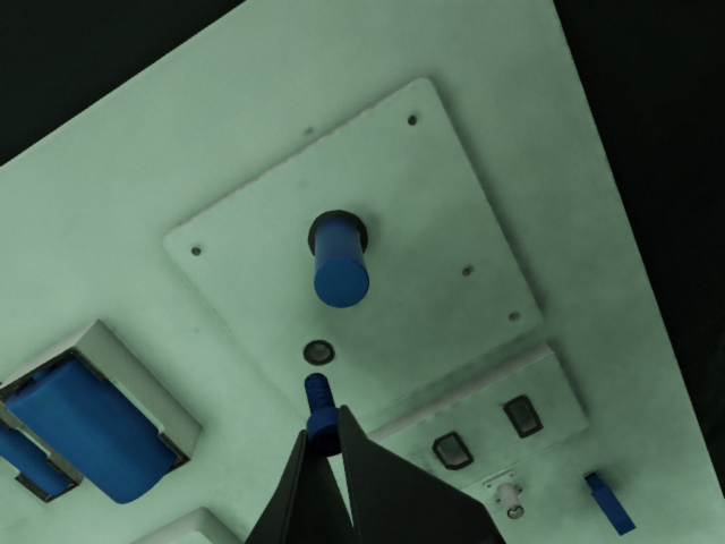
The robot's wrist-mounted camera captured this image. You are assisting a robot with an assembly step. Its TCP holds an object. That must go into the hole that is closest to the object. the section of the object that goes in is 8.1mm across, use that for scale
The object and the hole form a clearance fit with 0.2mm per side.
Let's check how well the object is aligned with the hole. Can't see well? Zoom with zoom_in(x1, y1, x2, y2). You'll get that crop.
zoom_in(190, 250, 410, 470)
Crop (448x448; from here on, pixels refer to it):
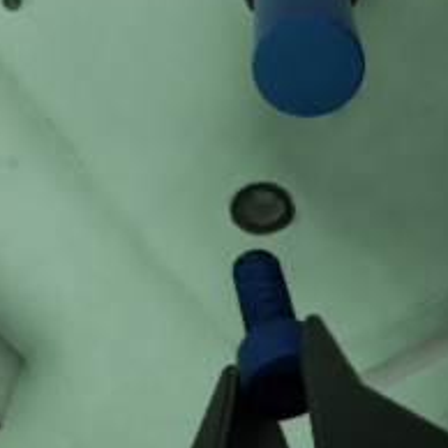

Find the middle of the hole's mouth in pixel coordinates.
[262, 209]

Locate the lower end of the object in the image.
[256, 268]

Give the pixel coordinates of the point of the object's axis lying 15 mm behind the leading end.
[271, 327]

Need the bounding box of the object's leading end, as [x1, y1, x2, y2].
[232, 248, 279, 287]

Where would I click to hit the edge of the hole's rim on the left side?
[240, 209]

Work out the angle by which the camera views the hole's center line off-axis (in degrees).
33

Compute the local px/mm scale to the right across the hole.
5.0

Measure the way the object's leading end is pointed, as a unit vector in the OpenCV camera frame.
[-0.25, -0.41, 0.88]

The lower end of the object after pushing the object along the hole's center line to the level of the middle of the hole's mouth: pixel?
[256, 179]

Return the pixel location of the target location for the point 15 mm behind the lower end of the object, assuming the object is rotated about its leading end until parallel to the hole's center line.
[255, 326]

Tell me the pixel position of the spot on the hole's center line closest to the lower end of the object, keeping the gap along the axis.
[262, 301]

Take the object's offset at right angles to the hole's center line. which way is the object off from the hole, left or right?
left

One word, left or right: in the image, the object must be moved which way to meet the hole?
right

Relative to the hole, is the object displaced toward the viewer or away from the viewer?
Toward the viewer

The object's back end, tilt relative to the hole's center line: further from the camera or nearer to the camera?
Further

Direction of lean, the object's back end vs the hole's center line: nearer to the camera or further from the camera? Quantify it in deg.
2 degrees further
